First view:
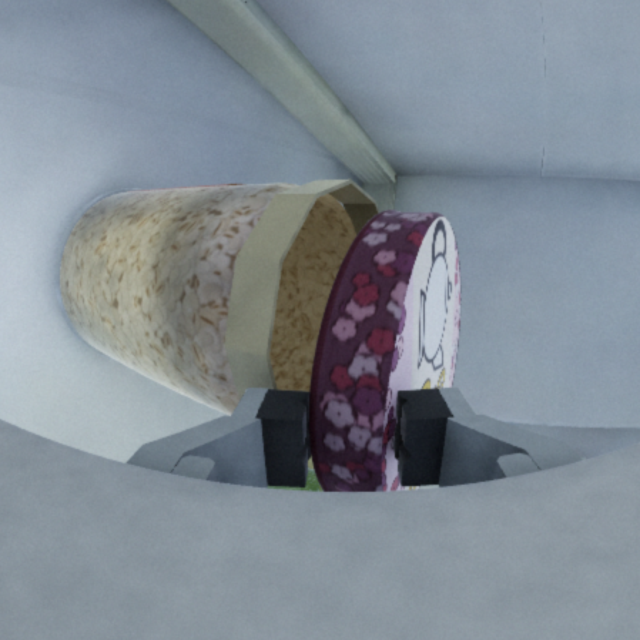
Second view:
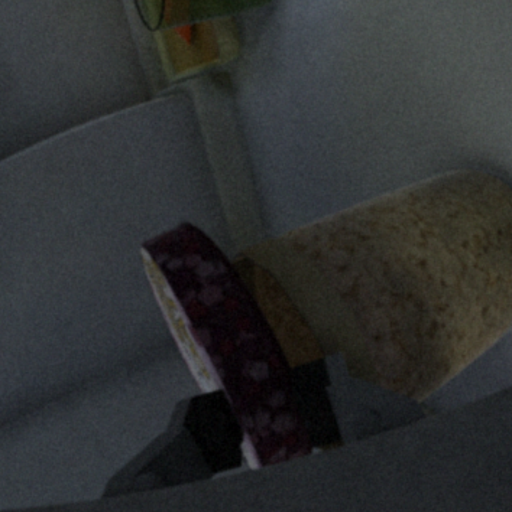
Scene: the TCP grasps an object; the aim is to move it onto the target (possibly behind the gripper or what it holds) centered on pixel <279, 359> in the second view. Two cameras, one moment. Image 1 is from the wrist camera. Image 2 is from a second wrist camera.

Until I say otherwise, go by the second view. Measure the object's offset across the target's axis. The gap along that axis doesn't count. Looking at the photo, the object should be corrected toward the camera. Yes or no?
No

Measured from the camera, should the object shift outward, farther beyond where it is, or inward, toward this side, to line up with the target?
Outward

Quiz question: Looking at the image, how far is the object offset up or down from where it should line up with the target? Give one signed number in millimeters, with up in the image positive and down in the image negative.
+13 mm
